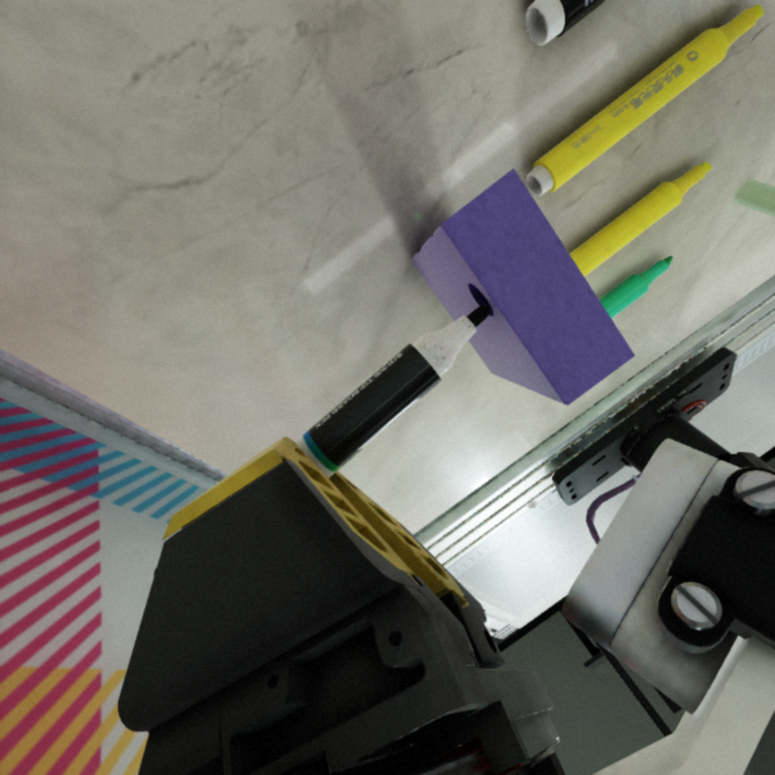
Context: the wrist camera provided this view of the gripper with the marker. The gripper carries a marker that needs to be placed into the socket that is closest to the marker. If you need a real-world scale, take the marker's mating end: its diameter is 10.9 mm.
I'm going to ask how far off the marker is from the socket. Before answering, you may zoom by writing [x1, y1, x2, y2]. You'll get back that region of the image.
[350, 240, 540, 430]
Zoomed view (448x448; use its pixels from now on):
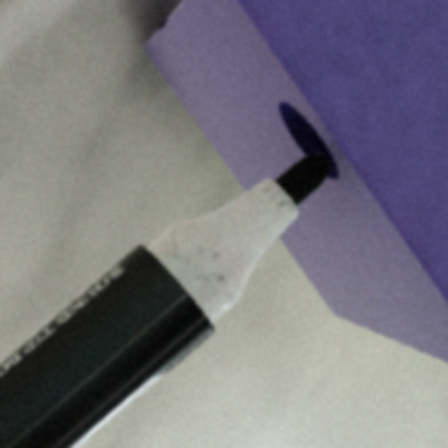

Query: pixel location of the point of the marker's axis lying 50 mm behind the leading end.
[40, 405]

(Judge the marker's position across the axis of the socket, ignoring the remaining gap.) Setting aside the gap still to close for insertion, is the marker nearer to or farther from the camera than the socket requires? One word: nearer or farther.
nearer

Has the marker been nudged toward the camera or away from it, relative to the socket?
Toward it

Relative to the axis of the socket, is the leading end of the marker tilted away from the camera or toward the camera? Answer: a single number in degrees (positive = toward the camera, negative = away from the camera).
-1.1

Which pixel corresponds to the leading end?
[327, 157]

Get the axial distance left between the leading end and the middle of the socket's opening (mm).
1.0 mm

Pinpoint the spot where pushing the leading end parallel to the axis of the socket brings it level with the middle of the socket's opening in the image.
[333, 153]

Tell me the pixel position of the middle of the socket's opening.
[308, 141]

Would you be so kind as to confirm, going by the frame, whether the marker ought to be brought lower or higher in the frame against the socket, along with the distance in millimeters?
Higher, 3.3 mm

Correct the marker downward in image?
No

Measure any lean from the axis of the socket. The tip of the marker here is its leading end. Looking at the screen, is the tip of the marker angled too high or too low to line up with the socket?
Too high

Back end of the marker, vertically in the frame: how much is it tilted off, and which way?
3.6°, down

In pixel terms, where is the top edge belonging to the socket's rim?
[279, 102]
